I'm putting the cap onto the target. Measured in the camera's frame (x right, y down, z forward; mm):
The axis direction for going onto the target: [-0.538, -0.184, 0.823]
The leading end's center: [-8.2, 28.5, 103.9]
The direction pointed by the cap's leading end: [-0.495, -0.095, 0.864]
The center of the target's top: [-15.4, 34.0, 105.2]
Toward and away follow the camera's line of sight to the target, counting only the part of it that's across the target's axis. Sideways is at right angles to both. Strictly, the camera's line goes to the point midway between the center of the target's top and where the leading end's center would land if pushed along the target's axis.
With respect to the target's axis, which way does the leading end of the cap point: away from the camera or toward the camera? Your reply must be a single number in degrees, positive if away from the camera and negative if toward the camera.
6
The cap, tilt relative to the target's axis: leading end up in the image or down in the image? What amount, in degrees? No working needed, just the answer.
1° down
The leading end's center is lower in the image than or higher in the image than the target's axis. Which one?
higher
